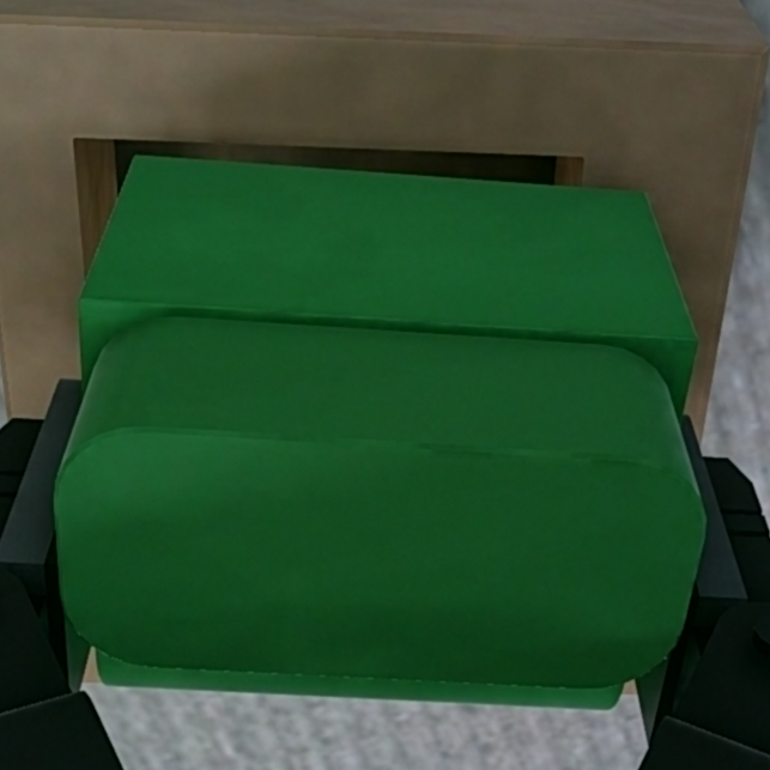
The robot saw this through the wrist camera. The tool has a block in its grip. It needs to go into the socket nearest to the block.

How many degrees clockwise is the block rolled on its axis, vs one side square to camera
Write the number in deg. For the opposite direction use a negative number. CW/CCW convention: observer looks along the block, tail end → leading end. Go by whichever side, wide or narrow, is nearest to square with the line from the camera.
3
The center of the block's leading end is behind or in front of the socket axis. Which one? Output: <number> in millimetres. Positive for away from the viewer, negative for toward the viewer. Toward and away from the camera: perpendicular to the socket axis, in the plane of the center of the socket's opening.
-4
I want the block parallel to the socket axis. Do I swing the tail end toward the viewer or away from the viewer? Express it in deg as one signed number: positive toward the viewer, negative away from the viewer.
1
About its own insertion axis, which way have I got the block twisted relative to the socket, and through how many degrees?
Clockwise, through 2 degrees.
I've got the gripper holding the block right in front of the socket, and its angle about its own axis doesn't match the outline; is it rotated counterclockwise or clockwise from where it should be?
It's rotated 2° clockwise from where it should be.
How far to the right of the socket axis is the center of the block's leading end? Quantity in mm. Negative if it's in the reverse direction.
7
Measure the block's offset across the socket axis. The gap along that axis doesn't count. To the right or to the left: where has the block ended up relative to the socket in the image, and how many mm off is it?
To the right, 7 mm
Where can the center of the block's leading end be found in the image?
(376, 391)
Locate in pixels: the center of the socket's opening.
(327, 367)
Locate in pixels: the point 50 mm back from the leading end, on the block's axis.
(370, 644)
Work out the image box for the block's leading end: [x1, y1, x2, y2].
[133, 154, 646, 586]
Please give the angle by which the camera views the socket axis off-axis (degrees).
30°
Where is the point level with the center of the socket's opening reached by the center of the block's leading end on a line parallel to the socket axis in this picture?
(377, 344)
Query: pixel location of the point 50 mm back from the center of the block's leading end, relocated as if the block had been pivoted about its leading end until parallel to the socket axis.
(370, 640)
